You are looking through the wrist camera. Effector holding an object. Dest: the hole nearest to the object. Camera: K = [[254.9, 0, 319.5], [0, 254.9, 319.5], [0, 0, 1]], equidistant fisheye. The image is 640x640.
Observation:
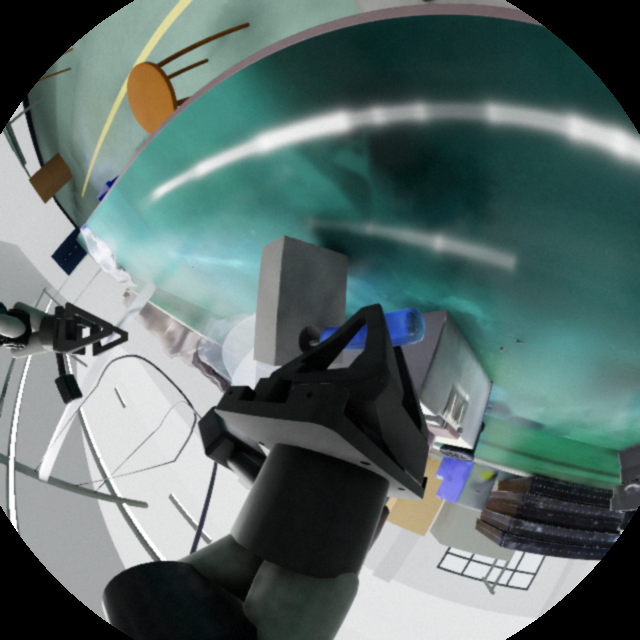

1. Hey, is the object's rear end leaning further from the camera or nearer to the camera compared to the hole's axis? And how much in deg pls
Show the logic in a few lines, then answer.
If it were straight, the object would be seen about 37° from end-on
It's seen about 48° from end-on
Its rear end leans 48 - 37 = 11° further from the camera, so its leading end points nearer to the camera
Final answer: 11° further
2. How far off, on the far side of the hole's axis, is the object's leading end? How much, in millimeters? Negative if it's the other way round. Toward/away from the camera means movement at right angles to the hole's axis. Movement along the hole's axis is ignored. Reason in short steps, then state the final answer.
Leading end at [311, 343], hole at [311, 340]
Gap along the axis ≈ 2.5 mm
Pushed straight in, it lands at [309, 343]
Its miss has a component of 1.9 px nearer to the camera
Scale that way ≈ 1.02 px/mm
Offset = 1.9 / 1.02 = 1.9 mm
Final answer: -1.9
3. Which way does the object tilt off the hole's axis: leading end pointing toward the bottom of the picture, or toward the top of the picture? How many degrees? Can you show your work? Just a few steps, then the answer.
Leading end at [311, 343]
50 mm back along its center line: [367, 333]
If it were straight, that would be at [358, 348]
The difference has a component of 15.2 px toward the top of the picture
At about 1.56 px/mm, that's 15.2 / 1.56 = 9.7 mm
Its rear end leans asin(9.7 / 50) = 11° that way, so its leading end points toward the bottom of the picture
Final answer: 11° down
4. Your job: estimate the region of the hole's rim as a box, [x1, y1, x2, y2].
[298, 325, 323, 355]
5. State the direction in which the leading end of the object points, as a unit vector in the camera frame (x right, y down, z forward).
[-0.76, 0.18, 0.63]
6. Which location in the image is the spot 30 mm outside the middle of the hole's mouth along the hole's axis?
[337, 342]
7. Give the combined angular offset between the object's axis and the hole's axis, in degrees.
15
